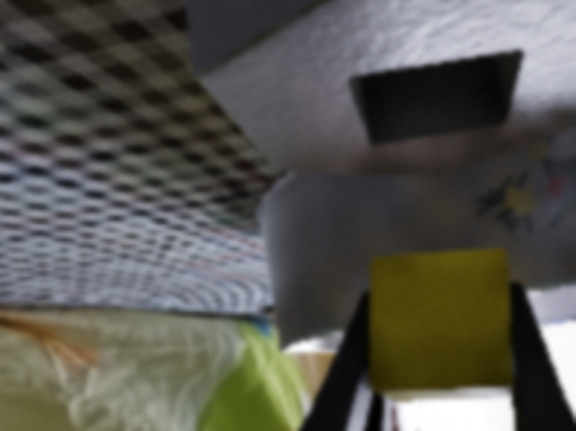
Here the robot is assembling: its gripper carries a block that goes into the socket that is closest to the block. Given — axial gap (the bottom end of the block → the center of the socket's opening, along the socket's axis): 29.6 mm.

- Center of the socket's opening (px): (437, 103)
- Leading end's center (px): (443, 270)
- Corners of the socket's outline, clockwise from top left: (346, 77), (525, 47), (506, 123), (369, 146)
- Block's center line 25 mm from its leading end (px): (447, 385)
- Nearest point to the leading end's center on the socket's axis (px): (462, 251)
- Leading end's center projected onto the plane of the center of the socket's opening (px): (422, 143)
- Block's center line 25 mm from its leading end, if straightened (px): (462, 384)
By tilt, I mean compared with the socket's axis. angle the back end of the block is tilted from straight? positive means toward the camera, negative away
+8.8°
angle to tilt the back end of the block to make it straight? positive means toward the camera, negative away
-8.8°
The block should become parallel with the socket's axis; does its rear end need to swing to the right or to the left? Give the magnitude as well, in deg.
Right, 7.0°
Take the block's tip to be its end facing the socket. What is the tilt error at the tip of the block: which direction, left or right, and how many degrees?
Right, 7.0°
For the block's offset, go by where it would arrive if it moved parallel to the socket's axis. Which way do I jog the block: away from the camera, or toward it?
toward
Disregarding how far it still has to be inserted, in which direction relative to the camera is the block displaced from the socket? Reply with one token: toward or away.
away
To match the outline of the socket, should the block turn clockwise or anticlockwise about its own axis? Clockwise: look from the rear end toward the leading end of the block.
Clockwise
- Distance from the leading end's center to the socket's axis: 18.6 mm
